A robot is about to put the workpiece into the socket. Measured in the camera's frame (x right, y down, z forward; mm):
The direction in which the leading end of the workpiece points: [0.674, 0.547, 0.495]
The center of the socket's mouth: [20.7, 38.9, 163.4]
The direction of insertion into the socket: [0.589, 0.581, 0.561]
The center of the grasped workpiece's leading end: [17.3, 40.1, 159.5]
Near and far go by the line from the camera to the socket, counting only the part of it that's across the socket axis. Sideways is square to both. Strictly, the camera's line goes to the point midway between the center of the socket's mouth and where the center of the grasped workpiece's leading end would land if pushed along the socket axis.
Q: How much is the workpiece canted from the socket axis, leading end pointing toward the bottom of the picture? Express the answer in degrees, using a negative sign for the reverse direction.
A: -4
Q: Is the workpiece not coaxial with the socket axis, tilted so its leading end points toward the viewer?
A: Yes
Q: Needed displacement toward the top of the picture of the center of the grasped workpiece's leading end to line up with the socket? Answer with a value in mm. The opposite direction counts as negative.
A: 3.6
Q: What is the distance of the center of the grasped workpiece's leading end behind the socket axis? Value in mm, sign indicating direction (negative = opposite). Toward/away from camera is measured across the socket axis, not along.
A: -1.9
